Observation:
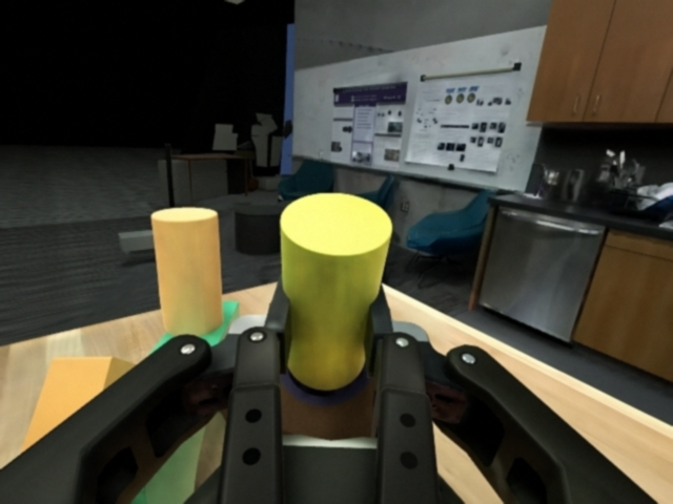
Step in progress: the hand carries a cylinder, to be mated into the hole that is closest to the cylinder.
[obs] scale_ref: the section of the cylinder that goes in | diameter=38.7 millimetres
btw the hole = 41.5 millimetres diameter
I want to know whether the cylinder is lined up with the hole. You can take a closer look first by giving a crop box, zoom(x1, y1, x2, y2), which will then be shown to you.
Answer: zoom(230, 190, 530, 490)
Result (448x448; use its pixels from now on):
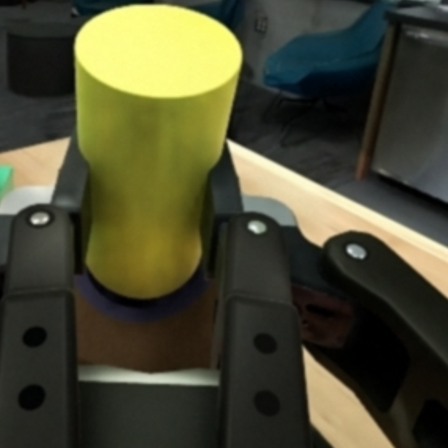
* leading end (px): [143, 242]
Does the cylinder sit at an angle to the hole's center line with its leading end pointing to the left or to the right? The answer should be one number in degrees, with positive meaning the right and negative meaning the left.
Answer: -8
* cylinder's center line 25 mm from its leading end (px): [147, 191]
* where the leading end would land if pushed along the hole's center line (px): [144, 254]
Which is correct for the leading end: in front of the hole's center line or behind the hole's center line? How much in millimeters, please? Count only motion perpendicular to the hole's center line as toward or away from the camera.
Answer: 2.6 mm in front
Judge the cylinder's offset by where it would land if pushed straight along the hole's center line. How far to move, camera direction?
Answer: 2.6 mm away from the camera.
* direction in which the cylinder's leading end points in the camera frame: [-0.07, 0.78, 0.62]
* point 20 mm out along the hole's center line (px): [138, 209]
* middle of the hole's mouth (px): [144, 247]
